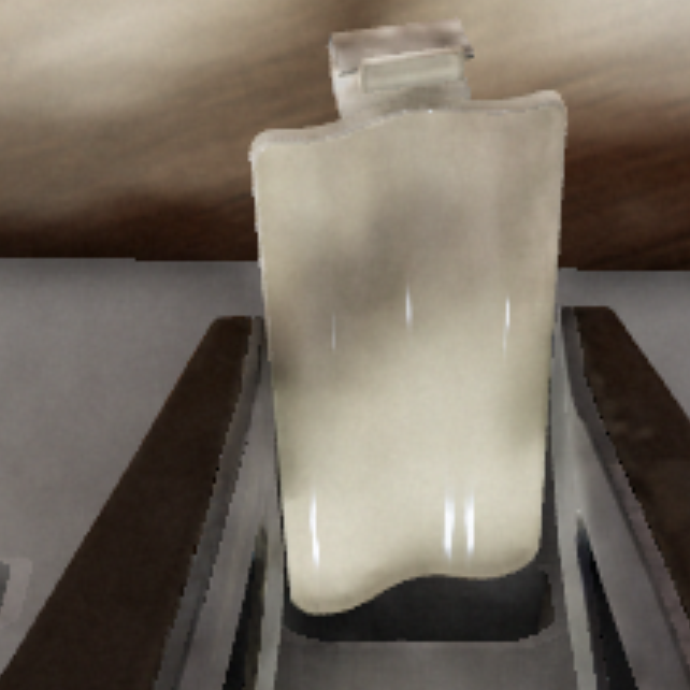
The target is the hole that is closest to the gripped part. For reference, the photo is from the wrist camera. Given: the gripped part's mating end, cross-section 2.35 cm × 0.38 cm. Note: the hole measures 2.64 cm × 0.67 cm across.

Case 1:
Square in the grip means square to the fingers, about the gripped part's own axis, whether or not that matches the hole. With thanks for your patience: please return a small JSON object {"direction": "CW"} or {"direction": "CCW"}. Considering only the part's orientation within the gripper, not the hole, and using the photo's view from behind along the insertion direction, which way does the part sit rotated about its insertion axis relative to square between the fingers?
{"direction": "CCW"}
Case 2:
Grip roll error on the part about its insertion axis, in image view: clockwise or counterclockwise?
counterclockwise
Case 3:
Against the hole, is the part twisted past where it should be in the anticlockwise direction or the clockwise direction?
anticlockwise
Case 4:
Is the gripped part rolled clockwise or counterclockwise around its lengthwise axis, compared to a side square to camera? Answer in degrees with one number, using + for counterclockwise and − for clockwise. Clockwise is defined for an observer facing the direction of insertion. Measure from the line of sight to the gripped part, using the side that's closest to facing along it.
12
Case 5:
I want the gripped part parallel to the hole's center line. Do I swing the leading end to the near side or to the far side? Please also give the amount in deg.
0 degrees
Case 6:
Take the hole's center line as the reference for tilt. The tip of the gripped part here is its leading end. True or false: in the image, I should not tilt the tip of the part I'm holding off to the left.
False
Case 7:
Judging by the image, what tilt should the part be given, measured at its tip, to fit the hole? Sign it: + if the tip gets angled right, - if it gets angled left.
-4°
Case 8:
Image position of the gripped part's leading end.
[416, 586]
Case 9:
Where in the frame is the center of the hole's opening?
[415, 603]
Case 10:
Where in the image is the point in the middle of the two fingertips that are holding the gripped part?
[414, 379]
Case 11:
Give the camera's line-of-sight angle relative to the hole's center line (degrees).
30 degrees
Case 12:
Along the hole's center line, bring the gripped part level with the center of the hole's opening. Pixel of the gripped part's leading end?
[414, 603]
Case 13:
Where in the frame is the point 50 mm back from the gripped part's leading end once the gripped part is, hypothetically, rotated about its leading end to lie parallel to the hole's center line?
[453, 177]
